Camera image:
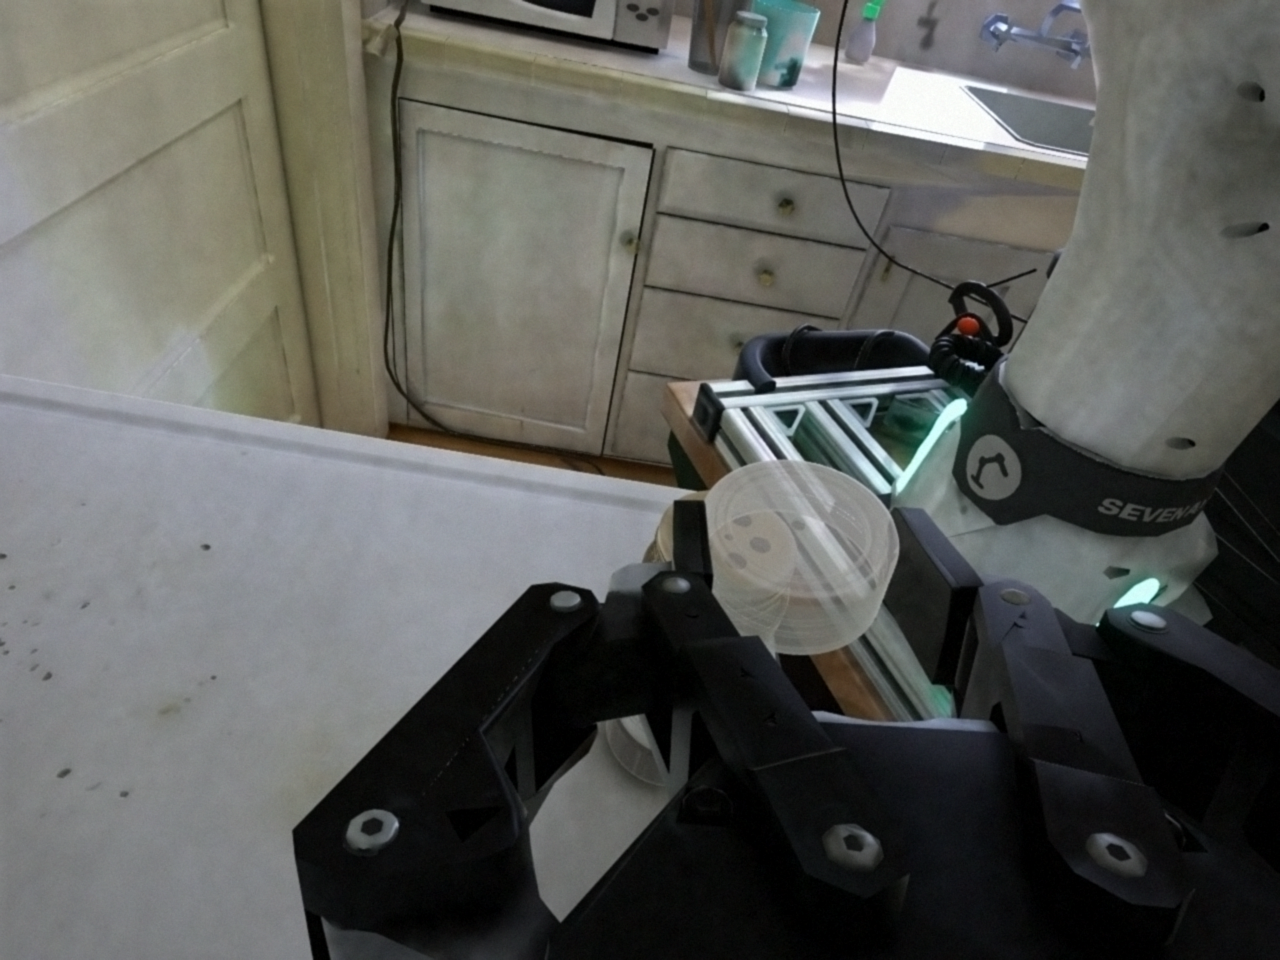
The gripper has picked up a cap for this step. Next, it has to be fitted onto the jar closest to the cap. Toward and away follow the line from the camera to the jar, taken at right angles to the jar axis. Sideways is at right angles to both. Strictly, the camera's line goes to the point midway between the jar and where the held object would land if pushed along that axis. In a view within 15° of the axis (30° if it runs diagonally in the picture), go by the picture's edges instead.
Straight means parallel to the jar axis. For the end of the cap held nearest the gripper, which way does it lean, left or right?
left
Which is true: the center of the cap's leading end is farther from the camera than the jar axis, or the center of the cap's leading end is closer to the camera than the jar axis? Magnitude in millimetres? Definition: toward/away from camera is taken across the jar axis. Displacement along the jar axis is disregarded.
23.2 mm closer
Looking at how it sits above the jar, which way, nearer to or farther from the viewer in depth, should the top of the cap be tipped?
Away from the viewer
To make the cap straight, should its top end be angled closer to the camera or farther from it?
It should be angled farther from the camera.
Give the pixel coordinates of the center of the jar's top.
[729, 536]
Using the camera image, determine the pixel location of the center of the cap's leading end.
[786, 575]
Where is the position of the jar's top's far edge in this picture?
[747, 494]
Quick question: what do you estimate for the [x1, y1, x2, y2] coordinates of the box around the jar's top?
[660, 488, 798, 591]
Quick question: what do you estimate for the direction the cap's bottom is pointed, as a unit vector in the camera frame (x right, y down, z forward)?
[-0.01, 0.72, 0.69]
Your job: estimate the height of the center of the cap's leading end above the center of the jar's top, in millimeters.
16.3
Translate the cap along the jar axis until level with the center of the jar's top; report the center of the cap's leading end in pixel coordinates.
[767, 618]
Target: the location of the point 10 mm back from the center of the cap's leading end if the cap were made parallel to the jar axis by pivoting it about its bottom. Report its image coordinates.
[798, 546]
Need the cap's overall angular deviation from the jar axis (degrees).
8
